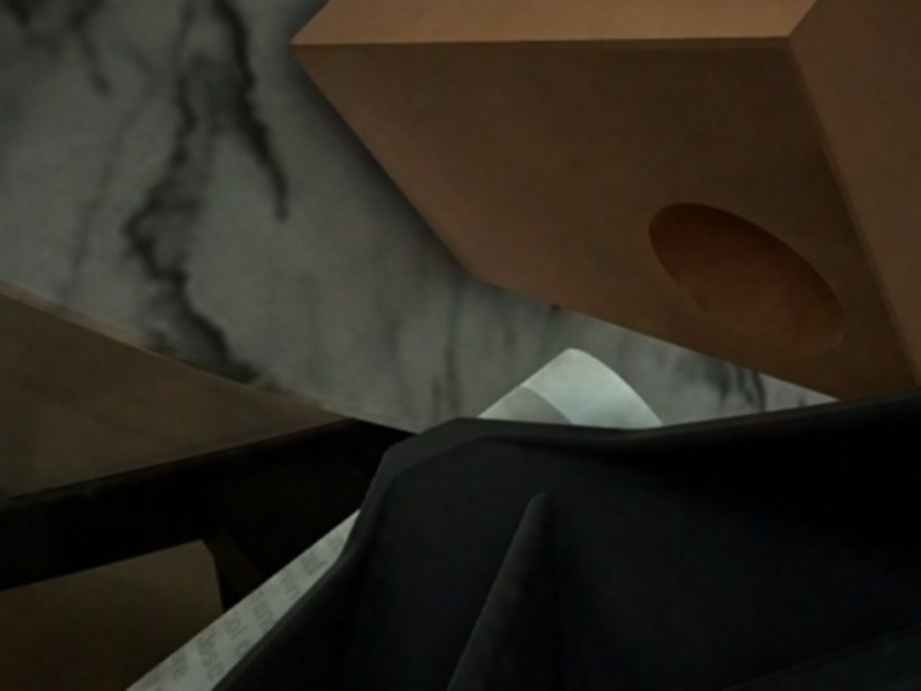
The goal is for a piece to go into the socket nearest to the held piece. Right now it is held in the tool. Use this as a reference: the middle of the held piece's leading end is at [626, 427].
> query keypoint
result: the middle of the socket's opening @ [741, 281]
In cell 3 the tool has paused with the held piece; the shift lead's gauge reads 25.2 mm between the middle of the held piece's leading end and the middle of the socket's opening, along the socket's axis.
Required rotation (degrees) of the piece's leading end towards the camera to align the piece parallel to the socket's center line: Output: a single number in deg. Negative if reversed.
2
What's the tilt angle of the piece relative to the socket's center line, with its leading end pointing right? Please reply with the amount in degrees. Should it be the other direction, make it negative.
13
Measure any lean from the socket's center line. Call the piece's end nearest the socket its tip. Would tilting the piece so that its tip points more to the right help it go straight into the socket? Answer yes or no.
no
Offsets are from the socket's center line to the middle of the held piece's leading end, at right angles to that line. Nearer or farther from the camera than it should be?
farther
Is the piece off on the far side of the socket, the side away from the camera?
Yes
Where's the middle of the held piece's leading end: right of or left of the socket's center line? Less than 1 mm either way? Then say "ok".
ok
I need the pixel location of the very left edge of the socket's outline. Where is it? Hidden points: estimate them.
[651, 219]
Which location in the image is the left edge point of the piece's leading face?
[562, 354]
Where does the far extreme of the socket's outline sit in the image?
[714, 316]
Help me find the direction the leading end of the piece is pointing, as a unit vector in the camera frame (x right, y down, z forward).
[0.79, -0.59, 0.20]
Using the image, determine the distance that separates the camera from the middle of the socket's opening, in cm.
13.2 cm
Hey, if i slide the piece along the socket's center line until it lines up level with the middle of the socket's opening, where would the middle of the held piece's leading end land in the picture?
[725, 296]
